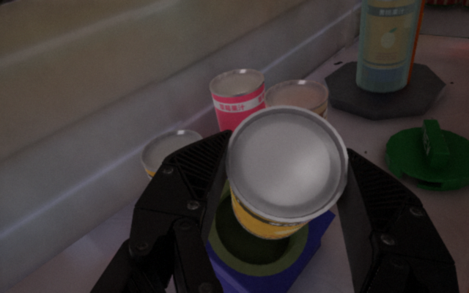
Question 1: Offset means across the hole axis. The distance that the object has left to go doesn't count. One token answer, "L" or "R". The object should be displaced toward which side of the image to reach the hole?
L

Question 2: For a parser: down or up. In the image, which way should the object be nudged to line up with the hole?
down

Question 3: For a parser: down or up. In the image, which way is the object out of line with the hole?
up

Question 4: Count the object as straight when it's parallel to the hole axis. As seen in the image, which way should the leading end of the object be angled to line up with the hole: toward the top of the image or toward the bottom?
bottom

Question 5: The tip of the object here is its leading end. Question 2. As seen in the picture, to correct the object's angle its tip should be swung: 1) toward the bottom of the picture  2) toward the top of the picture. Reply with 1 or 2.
1

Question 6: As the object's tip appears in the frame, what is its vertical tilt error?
Tip tilted up

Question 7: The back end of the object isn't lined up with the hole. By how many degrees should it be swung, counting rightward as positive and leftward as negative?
+8.8°

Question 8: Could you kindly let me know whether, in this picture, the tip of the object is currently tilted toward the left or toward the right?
The tip is tilted toward the right.

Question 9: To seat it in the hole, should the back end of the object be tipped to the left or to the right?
right
